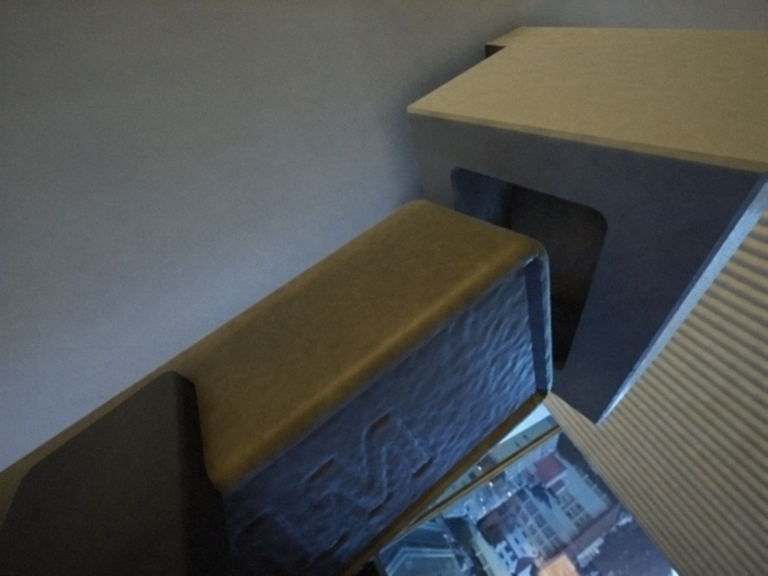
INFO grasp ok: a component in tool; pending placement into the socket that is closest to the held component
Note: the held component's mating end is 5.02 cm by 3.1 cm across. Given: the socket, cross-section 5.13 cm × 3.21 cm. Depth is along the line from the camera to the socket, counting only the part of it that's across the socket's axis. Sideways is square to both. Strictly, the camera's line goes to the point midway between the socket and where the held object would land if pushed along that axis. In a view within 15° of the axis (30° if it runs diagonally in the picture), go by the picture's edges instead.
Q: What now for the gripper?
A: Swing the component's back end 3° toward the bottom of the picture and 2° nearer to the camera, pivoting on its leading end. Twist it 8° clockwise, as seen from its back end. Then slide it straight in.
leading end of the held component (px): [496, 294]
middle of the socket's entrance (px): [511, 280]
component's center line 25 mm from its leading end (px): [412, 361]
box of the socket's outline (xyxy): [448, 164, 613, 375]
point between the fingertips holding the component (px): [234, 473]
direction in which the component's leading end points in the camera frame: [0.80, -0.57, 0.20]
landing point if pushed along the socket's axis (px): [511, 281]
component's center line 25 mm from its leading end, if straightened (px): [416, 365]
